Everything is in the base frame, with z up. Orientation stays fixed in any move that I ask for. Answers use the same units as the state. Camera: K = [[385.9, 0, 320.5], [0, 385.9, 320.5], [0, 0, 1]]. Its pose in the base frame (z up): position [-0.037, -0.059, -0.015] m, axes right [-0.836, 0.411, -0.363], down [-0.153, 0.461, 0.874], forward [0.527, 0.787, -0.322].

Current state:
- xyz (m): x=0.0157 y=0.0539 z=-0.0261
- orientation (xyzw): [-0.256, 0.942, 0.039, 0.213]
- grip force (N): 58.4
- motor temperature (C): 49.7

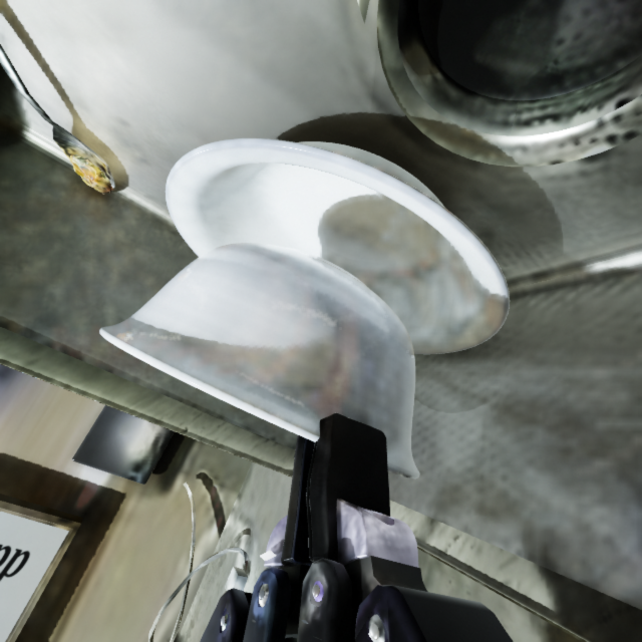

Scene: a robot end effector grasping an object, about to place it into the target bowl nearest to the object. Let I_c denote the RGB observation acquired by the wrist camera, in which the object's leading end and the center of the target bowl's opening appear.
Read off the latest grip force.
58.4 N

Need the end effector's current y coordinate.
0.0539 m

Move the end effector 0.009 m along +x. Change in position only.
x=0.0090 y=0.0000 z=0.0000
